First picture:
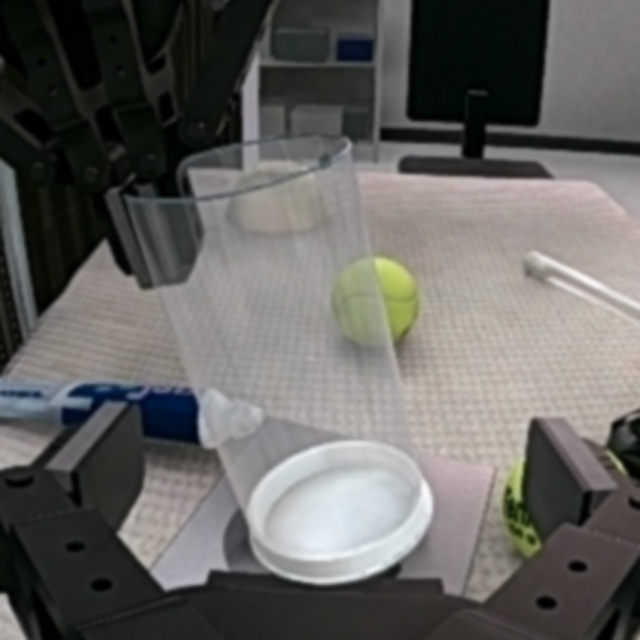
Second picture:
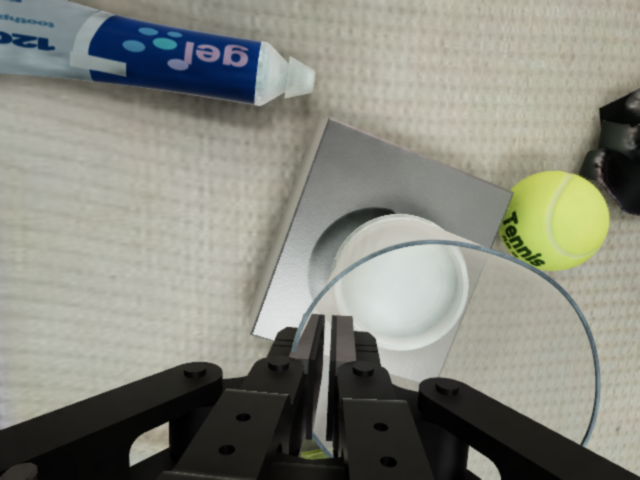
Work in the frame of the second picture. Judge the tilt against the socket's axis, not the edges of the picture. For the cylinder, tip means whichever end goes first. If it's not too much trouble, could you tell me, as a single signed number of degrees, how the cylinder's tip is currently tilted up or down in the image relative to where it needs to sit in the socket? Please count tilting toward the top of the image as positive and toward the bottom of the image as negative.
-3°
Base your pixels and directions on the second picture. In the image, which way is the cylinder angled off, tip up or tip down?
Tip down
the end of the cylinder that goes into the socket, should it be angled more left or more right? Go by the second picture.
left
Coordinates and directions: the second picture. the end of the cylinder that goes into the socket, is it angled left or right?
right
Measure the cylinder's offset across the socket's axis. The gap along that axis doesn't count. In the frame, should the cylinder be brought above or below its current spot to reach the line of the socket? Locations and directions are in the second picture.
Above
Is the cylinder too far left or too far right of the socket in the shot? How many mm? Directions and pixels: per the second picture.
Right, 10.5 mm
